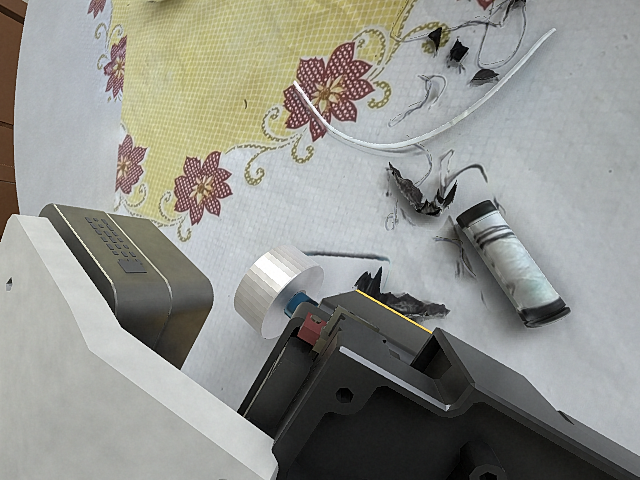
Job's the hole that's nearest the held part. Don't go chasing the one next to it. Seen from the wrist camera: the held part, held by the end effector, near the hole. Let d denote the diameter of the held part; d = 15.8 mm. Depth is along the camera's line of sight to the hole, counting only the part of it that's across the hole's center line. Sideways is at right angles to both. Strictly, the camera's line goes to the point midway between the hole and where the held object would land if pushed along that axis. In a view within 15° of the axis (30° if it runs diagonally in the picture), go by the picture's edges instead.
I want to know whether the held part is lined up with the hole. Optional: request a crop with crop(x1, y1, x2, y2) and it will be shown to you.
crop(240, 240, 340, 340)
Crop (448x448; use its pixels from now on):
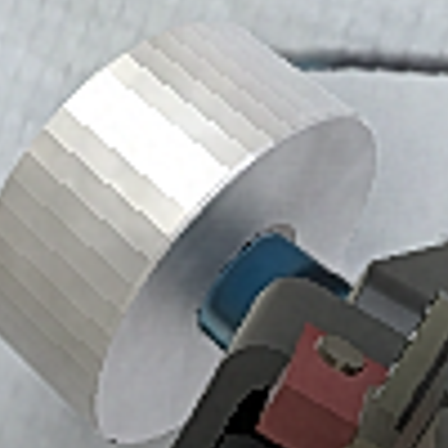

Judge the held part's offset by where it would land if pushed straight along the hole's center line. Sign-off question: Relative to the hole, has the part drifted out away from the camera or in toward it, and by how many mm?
In toward the camera, 3.4 mm

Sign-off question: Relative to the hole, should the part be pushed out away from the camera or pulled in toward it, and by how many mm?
Out away from the camera, 3.4 mm

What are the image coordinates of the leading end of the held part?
[242, 282]

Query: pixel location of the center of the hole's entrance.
[247, 281]

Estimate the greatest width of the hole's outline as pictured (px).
143 px

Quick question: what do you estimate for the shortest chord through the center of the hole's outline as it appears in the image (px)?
51 px

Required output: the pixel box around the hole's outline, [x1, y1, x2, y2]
[196, 223, 295, 338]

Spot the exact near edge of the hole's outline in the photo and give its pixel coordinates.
[227, 263]

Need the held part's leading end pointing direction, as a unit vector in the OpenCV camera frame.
[-0.74, -0.52, 0.43]

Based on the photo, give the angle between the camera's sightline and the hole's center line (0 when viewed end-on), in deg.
69°

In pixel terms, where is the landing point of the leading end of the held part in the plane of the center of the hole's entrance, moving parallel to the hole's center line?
[237, 277]

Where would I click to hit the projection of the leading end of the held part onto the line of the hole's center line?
[252, 286]
